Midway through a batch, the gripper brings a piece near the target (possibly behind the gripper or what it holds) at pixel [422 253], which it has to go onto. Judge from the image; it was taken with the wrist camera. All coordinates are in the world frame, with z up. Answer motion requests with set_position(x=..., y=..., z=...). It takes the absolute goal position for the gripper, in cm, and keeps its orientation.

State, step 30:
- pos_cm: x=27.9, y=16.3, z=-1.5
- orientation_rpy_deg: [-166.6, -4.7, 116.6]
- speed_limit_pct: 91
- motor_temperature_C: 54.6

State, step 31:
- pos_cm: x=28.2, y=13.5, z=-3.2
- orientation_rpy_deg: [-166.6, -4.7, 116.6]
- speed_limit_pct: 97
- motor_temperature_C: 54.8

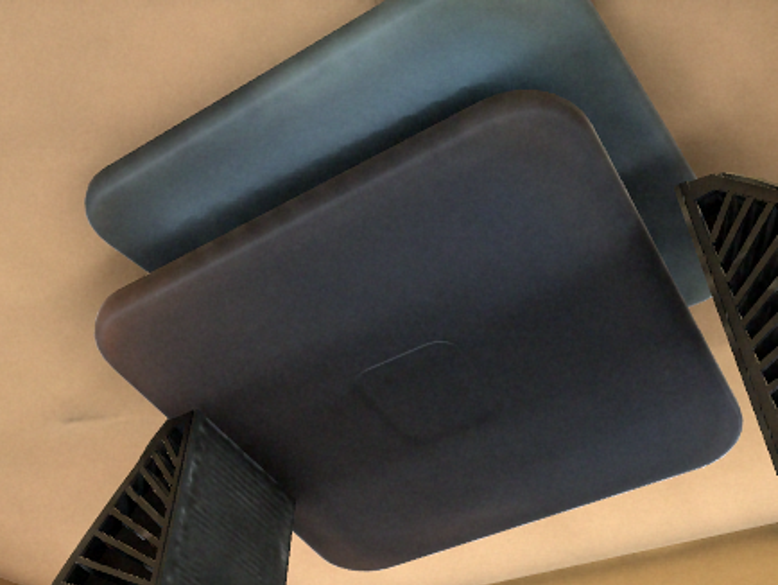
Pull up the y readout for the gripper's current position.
13.5 cm
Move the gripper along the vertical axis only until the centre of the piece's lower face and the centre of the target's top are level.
set_position(x=28.2, y=13.5, z=-4.6)
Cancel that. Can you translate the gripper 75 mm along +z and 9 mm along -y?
set_position(x=28.2, y=12.6, z=4.3)
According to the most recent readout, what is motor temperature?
54.8 C
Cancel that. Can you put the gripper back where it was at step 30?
set_position(x=27.9, y=16.3, z=-1.5)
